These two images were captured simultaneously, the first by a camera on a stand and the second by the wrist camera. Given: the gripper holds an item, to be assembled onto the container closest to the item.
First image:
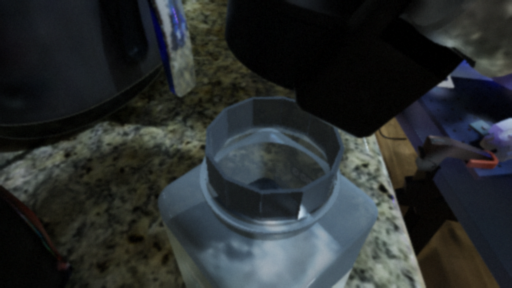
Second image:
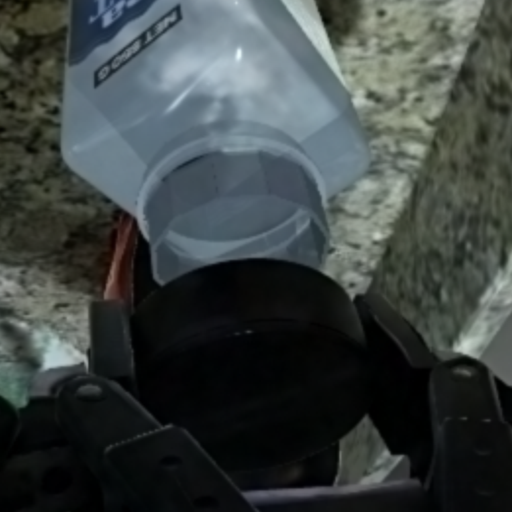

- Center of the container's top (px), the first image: [273, 138]
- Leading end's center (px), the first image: [319, 42]
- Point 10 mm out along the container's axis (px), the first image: [274, 116]
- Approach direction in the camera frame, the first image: [-0.01, 0.70, 0.71]
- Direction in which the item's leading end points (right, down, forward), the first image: [-0.12, 0.69, 0.71]
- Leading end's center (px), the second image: [241, 342]
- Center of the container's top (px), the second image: [241, 257]
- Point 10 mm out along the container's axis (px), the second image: [246, 287]
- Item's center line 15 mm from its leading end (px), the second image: [250, 397]
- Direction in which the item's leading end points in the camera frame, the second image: [-0.04, -0.78, 0.62]
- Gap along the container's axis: 34 mm
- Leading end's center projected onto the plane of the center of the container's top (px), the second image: [225, 228]
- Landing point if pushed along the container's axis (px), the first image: [305, 128]
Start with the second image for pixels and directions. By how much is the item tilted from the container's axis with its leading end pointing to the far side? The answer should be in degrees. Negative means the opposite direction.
6
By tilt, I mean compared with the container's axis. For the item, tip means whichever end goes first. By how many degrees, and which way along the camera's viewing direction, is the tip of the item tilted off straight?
6° away from the camera
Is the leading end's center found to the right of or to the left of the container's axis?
Left
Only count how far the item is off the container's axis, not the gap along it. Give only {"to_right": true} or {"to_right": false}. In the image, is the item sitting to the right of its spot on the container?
{"to_right": false}
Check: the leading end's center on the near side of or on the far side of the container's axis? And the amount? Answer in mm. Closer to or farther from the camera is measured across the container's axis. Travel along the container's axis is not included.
Near side, 13 mm
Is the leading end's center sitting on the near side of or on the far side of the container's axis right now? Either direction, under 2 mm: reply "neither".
Near side
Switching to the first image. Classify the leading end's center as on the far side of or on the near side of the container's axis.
Far side
